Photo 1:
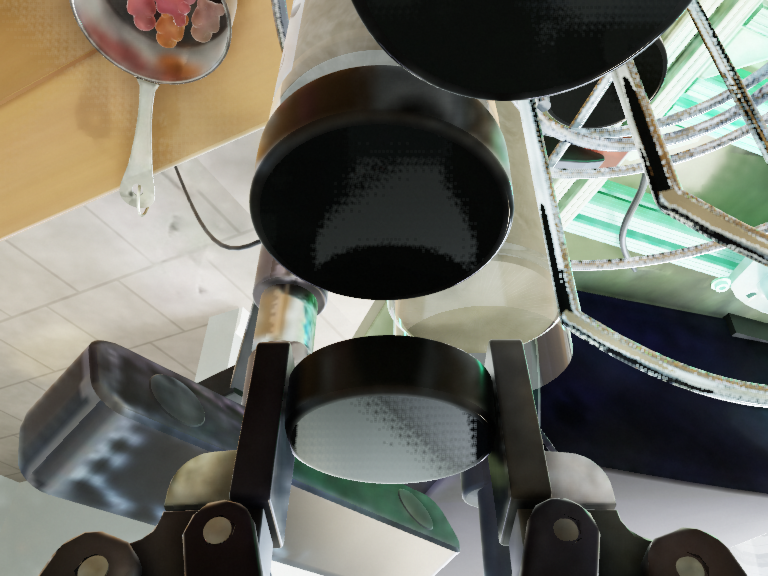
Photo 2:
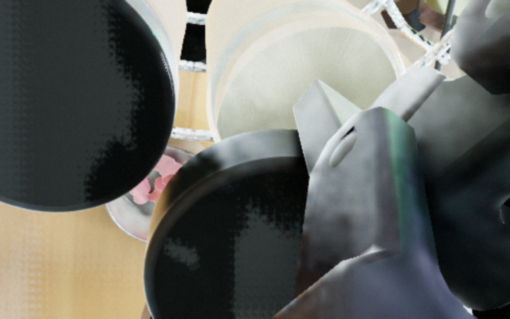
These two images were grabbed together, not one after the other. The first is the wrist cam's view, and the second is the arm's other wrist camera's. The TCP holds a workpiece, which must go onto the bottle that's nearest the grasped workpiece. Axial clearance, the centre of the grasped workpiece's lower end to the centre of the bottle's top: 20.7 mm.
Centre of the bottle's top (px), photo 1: (478, 312)
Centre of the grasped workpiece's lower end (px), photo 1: (390, 391)
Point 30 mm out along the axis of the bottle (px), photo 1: (488, 428)
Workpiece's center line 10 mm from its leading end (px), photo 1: (390, 433)
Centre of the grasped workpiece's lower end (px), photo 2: (271, 240)
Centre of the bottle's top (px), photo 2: (311, 110)
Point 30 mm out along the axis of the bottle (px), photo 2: (346, 176)
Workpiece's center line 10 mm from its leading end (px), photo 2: (278, 273)
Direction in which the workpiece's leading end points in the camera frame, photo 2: [-0.09, -0.42, 0.90]
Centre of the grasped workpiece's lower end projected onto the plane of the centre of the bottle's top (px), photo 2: (260, 187)
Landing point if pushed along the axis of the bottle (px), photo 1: (391, 315)

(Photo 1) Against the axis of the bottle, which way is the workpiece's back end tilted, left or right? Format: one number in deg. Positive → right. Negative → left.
+1

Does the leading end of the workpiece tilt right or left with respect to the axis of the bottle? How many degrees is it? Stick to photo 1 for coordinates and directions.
Left, 1°

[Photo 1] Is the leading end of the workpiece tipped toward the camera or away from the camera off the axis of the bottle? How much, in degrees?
0°

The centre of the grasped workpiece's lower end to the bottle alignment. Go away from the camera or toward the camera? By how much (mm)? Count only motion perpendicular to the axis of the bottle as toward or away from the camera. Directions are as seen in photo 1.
Toward, 0.5 mm

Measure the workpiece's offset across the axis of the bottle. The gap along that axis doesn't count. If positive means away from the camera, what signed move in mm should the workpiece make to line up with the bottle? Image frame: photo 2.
-13.5 mm
